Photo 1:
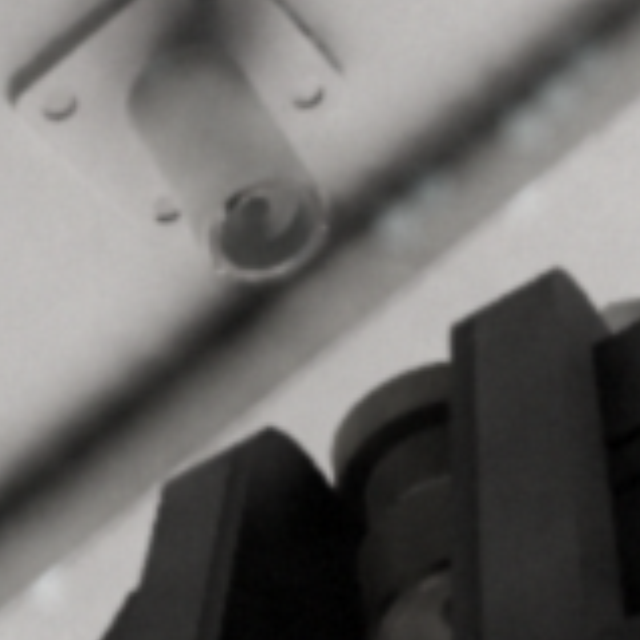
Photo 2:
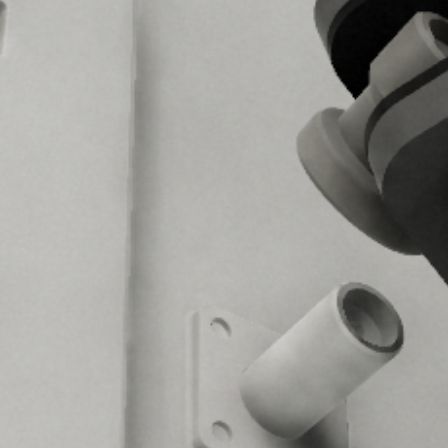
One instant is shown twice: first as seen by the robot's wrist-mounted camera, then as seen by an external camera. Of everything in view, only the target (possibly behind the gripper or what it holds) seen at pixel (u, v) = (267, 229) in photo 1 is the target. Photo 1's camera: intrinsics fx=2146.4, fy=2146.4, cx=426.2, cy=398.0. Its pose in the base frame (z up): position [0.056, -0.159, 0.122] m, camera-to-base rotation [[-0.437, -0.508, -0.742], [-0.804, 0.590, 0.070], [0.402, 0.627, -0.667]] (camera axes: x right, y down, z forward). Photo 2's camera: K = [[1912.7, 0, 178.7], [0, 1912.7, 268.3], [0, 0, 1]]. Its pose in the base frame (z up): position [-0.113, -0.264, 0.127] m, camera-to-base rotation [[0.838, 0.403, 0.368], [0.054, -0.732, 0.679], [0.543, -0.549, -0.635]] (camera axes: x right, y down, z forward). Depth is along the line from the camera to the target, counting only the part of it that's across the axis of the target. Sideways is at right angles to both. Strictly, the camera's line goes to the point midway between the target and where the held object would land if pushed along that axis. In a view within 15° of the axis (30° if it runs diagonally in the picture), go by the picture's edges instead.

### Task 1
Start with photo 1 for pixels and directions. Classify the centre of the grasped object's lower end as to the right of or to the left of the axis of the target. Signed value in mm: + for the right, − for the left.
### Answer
2.6
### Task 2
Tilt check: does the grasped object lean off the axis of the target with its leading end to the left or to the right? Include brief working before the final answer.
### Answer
Leading end at [449, 441]
10 mm back along its center line: [475, 565]
If it were straight, that would be at [520, 551]
The difference has a component of 45.4 px to the left
At about 17.18 px/mm, that's 45.4 / 17.18 = 2.6 mm
Its back end leans asin(2.6 / 10) = 15° that way, so its leading end points to the right
Answer: Right
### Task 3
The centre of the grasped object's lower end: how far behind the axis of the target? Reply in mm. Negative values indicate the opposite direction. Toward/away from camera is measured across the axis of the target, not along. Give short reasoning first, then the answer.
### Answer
Photo 1: leading end at [449, 441], target at [267, 229]
Photo 2: leading end at [360, 194], target at [370, 317]
Let g be the gap along the axis, d the offset away from photo 1's camera, and s the offset to the right in photo 1
s ≈ 2.6 mm
In photo 1 it looks 16.8 mm out along the axis: 0.67 g + 0.74 d - 0.01 s = 16.8
In photo 2 it looks 6.2 mm out along the axis: 0.81 g - 0.28 d - 0.52 s = 6.2
Solving: g = 13.1 mm, d = 10.9 mm
Answer: 10.9
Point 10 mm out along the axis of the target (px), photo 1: [327, 327]
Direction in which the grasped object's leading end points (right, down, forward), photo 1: [-0.14, -0.71, 0.69]
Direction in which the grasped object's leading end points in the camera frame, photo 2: [-0.62, 0.68, 0.40]
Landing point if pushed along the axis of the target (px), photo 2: [270, 280]
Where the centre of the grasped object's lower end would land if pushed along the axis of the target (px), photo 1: [367, 312]
